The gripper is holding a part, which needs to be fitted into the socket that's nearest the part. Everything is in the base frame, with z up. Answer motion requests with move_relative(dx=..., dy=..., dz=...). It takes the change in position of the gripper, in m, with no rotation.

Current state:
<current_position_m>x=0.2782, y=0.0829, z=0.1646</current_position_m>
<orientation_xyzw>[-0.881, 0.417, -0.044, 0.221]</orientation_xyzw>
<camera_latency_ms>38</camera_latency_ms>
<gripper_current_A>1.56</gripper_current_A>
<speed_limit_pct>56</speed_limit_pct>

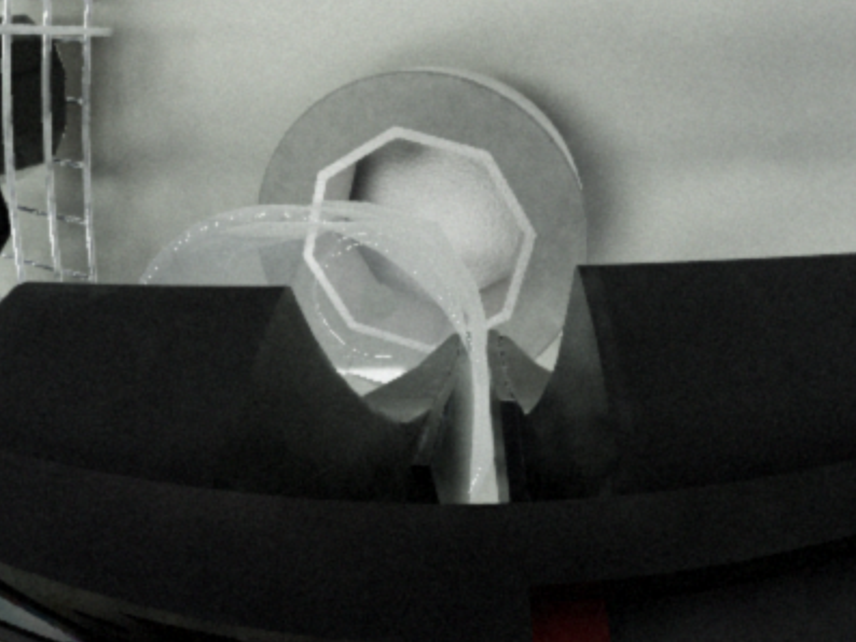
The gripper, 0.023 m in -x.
move_relative(dx=-0.0230, dy=0.0000, dz=0.0000)
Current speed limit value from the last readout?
56%
